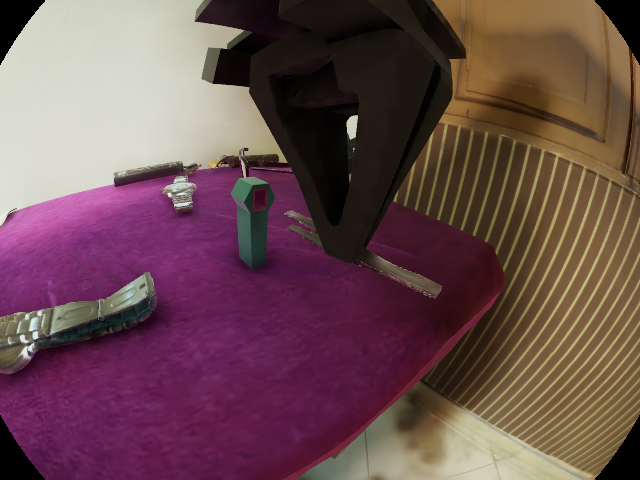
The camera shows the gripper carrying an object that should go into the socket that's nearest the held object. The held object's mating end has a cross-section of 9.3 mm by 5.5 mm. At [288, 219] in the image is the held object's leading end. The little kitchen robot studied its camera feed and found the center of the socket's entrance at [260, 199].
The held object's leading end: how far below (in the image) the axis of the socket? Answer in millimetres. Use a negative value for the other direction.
2
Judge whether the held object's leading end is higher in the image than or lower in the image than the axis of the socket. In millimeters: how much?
lower, 2 mm
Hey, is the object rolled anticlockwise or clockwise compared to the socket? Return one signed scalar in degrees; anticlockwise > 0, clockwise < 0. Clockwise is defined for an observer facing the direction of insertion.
11
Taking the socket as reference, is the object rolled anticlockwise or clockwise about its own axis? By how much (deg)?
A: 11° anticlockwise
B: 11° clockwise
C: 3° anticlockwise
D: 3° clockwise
A
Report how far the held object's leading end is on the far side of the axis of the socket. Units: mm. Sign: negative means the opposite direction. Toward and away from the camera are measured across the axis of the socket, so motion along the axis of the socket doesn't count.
3
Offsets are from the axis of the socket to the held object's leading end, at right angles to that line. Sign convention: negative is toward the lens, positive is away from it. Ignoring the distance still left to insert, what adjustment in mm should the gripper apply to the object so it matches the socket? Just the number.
-3
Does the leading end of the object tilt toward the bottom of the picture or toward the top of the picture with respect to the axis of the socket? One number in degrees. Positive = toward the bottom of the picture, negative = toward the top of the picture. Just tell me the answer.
3
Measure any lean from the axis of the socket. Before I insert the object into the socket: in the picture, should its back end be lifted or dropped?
Dropped
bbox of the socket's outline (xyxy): [254, 189, 266, 209]
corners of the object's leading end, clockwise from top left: [283, 213], [291, 209], [292, 225], [285, 228]
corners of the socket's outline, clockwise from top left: [254, 191], [266, 189], [265, 207], [254, 209]
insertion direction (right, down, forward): [-0.67, -0.40, 0.62]
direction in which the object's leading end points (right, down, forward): [-0.70, -0.36, 0.61]
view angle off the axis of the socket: 35°
